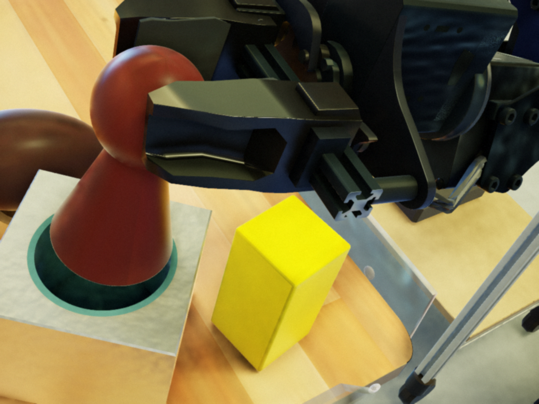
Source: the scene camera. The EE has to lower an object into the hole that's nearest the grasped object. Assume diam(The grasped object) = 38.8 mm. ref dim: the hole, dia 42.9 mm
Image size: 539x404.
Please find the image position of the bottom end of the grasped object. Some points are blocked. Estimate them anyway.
[112, 237]
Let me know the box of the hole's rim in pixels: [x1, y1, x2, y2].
[34, 204, 171, 310]
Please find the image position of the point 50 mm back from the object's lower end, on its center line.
[146, 123]
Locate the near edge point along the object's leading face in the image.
[109, 287]
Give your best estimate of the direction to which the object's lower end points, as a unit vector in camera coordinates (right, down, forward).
[-0.34, 0.65, 0.68]
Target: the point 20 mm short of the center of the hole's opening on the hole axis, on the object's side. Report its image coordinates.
[106, 213]
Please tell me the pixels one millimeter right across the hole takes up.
3.2
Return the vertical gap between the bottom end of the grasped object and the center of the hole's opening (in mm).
5 mm
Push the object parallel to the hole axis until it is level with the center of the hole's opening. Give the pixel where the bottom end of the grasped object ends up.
[111, 247]
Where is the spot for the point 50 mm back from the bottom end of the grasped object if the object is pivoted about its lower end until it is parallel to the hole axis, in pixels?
[120, 119]
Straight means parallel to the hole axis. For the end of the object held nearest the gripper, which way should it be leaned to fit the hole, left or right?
left
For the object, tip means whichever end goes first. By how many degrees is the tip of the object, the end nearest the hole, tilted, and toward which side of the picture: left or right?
8° to the left
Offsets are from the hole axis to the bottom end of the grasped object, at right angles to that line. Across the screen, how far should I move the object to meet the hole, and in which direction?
2 mm to the left
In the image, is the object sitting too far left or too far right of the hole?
Right
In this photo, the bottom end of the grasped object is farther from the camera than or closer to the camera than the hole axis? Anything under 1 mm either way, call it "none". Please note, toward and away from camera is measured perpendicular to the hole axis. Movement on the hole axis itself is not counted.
Farther
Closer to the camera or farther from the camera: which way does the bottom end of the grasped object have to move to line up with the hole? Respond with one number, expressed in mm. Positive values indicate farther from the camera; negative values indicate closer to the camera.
-3
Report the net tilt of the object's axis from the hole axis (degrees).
8 deg
